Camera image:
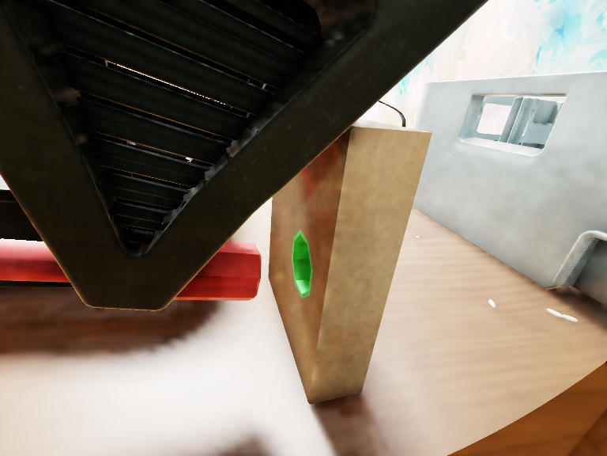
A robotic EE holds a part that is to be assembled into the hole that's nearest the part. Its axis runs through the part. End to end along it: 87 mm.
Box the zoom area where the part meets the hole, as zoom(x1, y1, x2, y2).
zoom(170, 180, 350, 360)
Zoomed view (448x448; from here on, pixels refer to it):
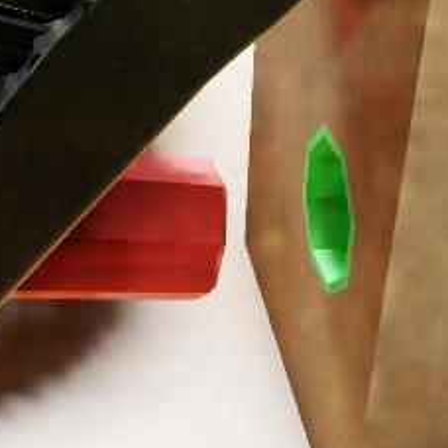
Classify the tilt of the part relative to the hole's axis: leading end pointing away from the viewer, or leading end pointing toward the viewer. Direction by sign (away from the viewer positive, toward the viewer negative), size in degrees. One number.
6
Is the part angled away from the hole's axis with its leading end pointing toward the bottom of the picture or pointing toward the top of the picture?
Down
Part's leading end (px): x=211, y=229
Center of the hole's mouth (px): x=325, y=209
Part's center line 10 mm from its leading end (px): x=114, y=224
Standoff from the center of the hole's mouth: 13.3 mm
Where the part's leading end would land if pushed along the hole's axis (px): x=331, y=219
